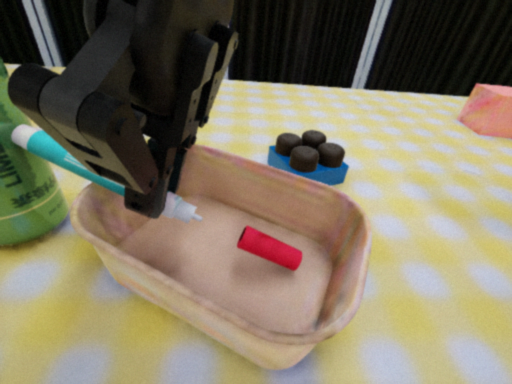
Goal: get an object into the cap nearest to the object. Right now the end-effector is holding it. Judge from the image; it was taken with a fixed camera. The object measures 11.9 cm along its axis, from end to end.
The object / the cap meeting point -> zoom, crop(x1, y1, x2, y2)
crop(130, 170, 250, 290)
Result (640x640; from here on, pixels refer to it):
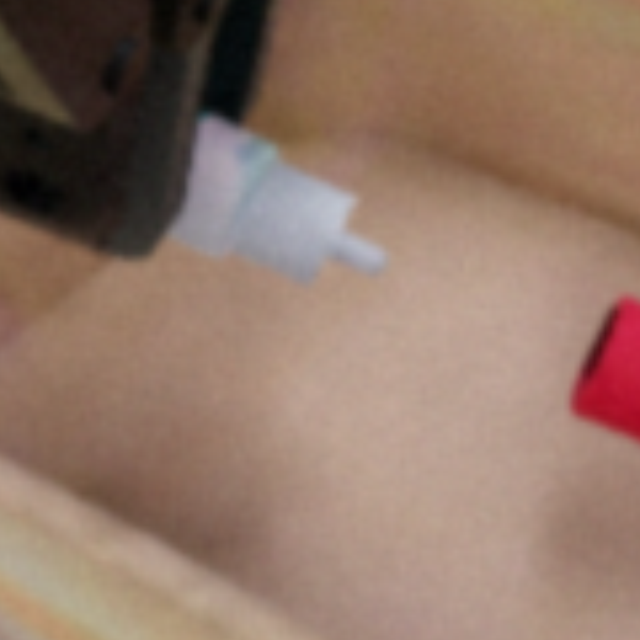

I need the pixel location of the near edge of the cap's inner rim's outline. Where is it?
(603, 356)

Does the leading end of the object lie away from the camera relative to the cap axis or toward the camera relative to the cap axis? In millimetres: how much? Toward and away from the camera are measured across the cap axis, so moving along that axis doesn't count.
Hard to tell from this view: probably between 13.0 mm toward and 8.0 mm away. A closer look or another angle would help.

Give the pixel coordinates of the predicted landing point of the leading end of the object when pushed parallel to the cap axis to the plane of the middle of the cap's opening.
(591, 361)

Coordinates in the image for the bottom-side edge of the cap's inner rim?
(573, 404)

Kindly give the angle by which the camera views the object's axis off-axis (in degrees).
89.5°

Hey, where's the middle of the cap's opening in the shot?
(596, 353)

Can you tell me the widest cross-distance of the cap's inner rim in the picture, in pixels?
110 px

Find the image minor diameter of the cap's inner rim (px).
14 px

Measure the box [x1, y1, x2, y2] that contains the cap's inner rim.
[572, 303, 620, 404]

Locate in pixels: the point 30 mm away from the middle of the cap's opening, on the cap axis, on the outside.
(377, 252)

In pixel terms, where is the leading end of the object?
(386, 267)

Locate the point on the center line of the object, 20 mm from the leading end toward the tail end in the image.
(237, 196)

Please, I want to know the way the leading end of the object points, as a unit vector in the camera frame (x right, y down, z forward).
[0.88, 0.45, 0.14]

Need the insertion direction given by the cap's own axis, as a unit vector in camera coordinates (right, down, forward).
[0.90, 0.43, 0.11]
